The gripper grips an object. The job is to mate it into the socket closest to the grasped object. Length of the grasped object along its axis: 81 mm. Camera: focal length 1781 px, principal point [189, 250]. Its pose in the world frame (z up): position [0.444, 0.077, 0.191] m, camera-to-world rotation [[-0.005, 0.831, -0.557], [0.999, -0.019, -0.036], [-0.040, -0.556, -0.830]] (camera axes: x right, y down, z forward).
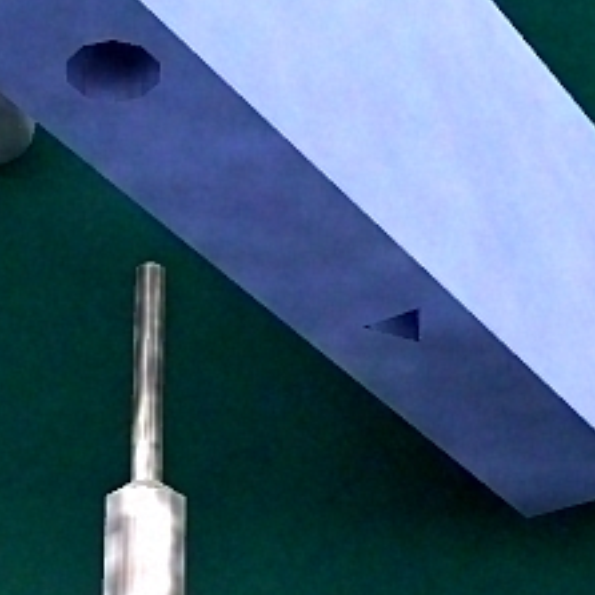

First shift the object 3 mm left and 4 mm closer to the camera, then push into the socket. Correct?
Not yet. Swing the object's rear end 6° closer to the camera, pivoting on its leading end. Then make that move, and slide it straight in.
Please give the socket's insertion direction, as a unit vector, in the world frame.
[-1.00, 0.00, 0.00]
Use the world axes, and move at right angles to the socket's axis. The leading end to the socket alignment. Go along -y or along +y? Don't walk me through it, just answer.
-y
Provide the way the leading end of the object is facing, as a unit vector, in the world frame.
[-1.00, 0.01, 0.10]
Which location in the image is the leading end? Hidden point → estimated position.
[150, 265]
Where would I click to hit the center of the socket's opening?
[112, 72]
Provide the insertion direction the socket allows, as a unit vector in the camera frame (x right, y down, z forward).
[0.00, -0.83, 0.56]
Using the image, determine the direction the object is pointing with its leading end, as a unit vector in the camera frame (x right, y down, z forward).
[0.01, -0.88, 0.47]
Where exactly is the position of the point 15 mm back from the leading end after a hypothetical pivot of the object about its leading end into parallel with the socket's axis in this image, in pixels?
[147, 439]
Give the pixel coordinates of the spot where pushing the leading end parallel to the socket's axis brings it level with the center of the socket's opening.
[153, 102]
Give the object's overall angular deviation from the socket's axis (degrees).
6
